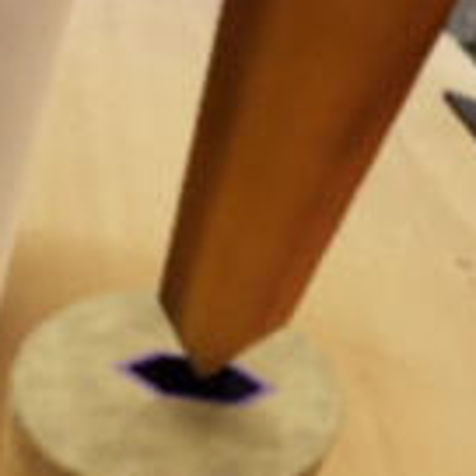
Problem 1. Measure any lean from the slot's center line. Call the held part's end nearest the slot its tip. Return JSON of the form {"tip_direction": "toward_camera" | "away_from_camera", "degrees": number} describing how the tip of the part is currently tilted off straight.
{"tip_direction": "away_from_camera", "degrees": 19}
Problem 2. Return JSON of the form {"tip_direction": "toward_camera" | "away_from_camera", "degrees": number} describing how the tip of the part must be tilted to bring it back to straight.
{"tip_direction": "toward_camera", "degrees": 19}
